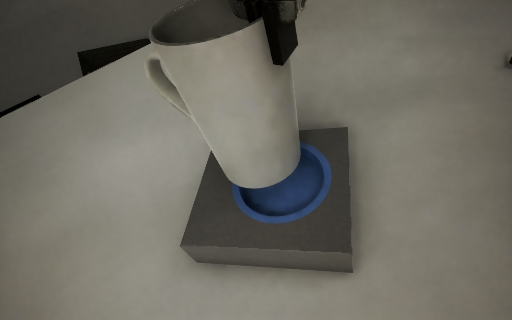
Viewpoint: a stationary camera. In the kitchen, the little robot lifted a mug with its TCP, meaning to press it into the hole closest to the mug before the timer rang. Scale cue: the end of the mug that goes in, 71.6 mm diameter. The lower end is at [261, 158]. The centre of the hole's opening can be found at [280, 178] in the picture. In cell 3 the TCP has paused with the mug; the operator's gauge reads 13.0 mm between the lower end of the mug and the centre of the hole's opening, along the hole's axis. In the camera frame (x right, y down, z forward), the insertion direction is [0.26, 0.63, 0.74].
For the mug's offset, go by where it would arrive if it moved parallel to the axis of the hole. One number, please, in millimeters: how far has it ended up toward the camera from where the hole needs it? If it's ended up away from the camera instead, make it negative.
-17.9 mm

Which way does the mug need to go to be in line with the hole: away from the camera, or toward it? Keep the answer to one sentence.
It needs to go toward the camera.

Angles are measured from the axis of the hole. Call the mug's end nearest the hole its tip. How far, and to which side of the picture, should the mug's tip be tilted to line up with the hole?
3° to the right

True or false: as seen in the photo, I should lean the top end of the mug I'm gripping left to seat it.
True

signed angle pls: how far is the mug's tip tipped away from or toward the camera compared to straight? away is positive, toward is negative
-4°

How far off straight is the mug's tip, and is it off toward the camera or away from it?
4°, toward the camera

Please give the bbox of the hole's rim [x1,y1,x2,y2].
[238, 145, 324, 216]

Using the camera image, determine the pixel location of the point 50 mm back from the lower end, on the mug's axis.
[247, 113]

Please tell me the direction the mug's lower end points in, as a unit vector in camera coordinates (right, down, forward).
[0.23, 0.69, 0.68]

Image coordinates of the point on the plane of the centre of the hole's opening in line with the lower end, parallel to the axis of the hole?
[264, 167]

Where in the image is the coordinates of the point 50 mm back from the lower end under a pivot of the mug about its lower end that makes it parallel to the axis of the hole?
[245, 117]
